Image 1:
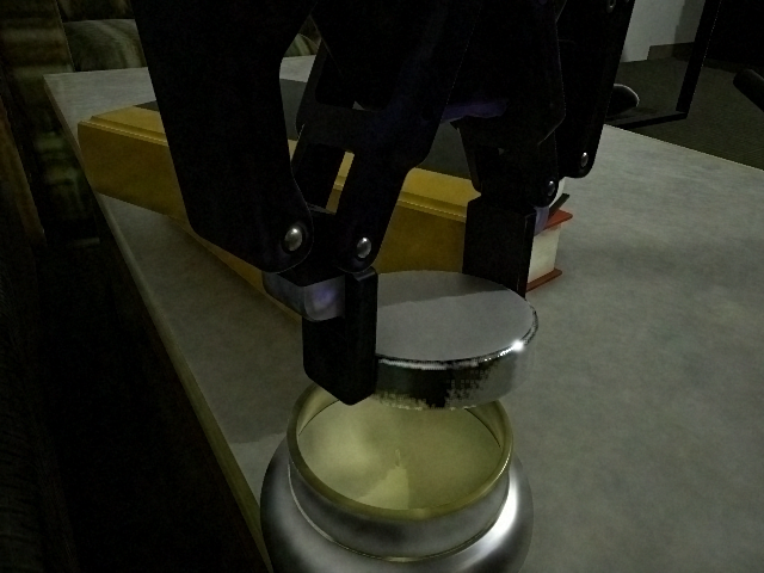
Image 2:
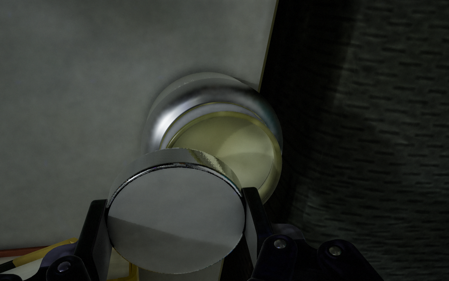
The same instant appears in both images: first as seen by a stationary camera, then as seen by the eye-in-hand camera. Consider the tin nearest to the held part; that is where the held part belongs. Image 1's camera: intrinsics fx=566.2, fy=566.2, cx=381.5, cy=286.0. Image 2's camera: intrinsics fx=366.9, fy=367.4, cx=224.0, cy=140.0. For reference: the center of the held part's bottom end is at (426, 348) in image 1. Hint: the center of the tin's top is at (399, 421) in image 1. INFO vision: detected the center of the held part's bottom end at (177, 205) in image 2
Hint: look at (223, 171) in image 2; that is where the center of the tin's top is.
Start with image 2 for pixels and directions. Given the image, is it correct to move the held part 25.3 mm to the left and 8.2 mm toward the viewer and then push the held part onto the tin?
No. That move goes the wrong way. Tilt the held part's back end 5 degrees to the right and 6 degrees toward the viewer, pivoting on its leading end. Move the held part 25.3 mm to the right and 8.2 mm toward the viewer. Then slide it straight on.
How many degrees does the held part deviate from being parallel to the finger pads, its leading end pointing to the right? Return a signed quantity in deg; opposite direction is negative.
0
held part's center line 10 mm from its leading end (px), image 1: (427, 319)
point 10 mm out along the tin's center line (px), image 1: (401, 392)
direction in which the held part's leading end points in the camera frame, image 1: [0.01, 0.92, 0.39]
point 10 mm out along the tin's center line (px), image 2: (227, 181)
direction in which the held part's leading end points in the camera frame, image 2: [-0.12, -0.48, 0.87]
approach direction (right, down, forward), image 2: [-0.19, -0.37, 0.91]
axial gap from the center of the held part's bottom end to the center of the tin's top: 5.6 mm
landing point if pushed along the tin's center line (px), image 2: (176, 199)
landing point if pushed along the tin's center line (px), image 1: (425, 363)
